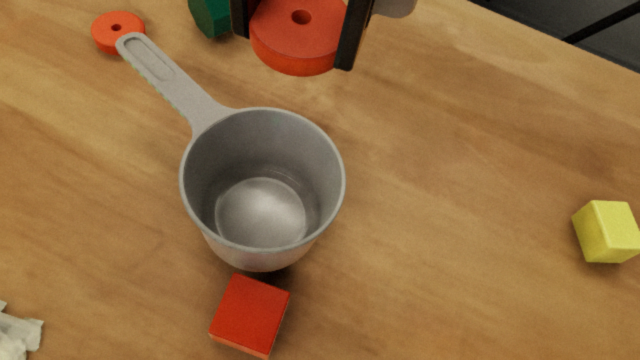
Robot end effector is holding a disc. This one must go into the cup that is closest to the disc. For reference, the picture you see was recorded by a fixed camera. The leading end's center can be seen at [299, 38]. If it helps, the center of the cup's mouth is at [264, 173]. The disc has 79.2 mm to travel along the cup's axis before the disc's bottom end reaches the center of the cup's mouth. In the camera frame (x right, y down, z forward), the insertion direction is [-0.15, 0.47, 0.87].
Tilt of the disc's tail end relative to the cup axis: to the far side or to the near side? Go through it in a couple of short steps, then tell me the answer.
If it were straight, the disc would be seen about 47° from end-on
It's seen about 44° from end-on
Its tail end leans 47 - 44 = 3° to the near side, so its leading end points to the far side
=> Near side
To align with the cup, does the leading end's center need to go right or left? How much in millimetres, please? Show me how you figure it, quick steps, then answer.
Leading end at [299, 38], cup at [264, 173]
Gap along the axis ≈ 79.2 mm
Pushed straight in, it lands at [283, 150]
Its miss has a component of 16.0 px right
Scale that way ≈ 1.89 px/mm
Offset = 16.0 / 1.89 = 8.5 mm
=> 8.5 mm left
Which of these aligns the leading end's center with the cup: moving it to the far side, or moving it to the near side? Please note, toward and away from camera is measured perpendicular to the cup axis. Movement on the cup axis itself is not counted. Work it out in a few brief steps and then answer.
Leading end at [299, 38], cup at [264, 173]
Gap along the axis ≈ 79.2 mm
Pushed straight in, it lands at [283, 150]
Its miss has a component of 25.1 px to the far side
Scale that way ≈ 1.62 px/mm
Offset = 25.1 / 1.62 = 15.5 mm
=> Near side
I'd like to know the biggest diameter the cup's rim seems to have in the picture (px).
158
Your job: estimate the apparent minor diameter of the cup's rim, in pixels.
136
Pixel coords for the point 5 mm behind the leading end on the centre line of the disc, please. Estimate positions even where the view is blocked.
[300, 28]
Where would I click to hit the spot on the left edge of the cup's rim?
[184, 163]
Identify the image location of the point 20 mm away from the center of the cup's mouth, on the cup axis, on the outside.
[266, 152]
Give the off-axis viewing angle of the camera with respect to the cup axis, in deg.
29
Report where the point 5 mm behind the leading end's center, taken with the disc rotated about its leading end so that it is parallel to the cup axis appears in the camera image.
[301, 28]
